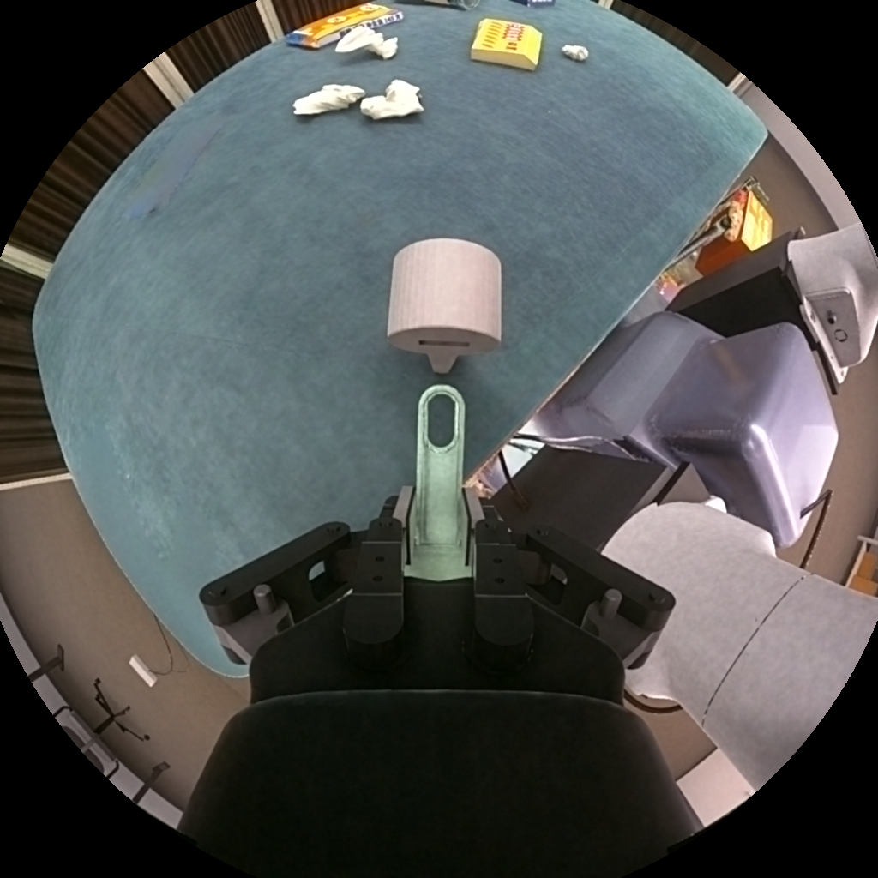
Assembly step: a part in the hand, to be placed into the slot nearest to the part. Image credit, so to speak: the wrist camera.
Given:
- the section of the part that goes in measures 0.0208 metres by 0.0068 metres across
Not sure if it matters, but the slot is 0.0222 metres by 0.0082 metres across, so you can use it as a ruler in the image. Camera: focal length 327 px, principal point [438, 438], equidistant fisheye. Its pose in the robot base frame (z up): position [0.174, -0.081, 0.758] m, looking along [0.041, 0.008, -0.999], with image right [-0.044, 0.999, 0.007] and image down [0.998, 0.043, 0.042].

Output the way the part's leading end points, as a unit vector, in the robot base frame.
[-0.98, -0.01, 0.18]
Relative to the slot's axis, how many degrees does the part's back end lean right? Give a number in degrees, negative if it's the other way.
1
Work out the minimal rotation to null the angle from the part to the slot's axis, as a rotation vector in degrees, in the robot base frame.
[0, -10, -1]
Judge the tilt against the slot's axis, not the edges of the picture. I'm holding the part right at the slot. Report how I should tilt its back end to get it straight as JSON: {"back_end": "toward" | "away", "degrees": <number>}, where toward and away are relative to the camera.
{"back_end": "toward", "degrees": 10}
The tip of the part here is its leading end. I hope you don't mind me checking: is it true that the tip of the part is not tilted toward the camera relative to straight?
No
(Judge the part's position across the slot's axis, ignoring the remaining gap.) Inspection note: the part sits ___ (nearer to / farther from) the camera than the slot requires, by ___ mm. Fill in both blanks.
Farther from, 6.0 mm
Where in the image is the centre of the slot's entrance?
[443, 343]
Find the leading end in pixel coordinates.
[442, 384]
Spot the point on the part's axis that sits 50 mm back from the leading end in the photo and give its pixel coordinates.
[438, 491]
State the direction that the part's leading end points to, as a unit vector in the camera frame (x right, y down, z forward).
[0.03, -0.98, -0.22]
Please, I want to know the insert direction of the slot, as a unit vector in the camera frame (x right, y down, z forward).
[0.04, -1.00, -0.04]
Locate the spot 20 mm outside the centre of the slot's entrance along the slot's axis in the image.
[441, 389]
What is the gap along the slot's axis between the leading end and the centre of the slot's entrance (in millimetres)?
17.3 mm
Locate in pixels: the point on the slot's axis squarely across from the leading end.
[442, 382]
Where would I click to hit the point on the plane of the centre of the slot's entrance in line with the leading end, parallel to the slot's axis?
[443, 346]
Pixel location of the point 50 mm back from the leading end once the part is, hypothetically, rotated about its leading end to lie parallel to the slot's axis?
[437, 496]
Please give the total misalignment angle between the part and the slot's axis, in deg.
10°
